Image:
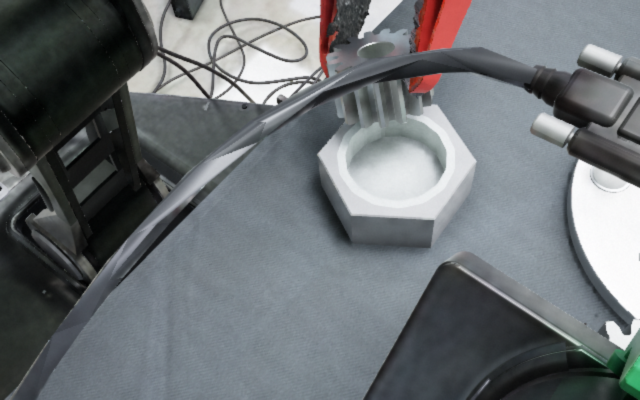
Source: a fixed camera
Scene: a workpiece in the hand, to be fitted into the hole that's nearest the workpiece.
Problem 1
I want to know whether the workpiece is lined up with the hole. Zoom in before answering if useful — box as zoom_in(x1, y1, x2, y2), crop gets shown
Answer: zoom_in(250, 0, 520, 270)
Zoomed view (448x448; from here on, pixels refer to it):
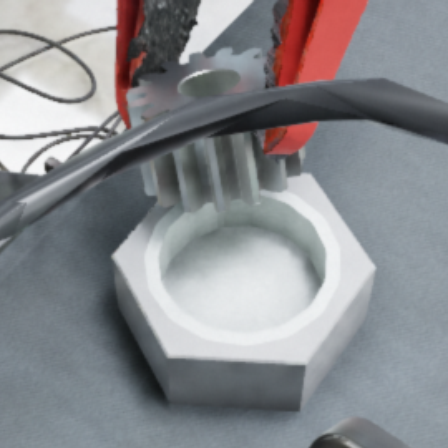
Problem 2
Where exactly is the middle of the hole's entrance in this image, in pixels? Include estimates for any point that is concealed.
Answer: (242, 260)
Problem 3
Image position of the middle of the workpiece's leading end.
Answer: (223, 171)
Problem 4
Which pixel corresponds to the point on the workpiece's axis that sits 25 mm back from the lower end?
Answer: (208, 83)
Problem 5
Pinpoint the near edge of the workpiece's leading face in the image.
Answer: (216, 214)
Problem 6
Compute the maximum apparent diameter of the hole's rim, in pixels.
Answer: 168 px
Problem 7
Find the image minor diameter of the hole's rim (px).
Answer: 138 px
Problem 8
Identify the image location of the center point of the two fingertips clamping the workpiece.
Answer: (211, 145)
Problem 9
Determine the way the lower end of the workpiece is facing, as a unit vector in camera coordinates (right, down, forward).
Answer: [0.20, 0.80, 0.57]
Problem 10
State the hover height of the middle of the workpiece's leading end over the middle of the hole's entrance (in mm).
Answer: 11.2 mm
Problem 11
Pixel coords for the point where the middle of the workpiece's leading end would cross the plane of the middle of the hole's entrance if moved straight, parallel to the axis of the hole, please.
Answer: (223, 197)
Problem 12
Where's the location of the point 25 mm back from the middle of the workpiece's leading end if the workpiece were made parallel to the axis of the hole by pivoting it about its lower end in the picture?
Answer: (224, 107)
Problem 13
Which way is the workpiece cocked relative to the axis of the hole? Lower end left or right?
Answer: right
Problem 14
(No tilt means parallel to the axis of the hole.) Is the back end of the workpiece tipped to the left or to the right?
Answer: left
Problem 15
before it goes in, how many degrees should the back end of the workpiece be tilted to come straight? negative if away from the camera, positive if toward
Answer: +23.3°
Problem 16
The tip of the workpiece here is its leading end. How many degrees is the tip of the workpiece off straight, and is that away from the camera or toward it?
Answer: 23.3°, toward the camera
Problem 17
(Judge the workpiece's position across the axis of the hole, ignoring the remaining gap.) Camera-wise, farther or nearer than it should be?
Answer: Farther
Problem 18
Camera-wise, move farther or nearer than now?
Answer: Nearer
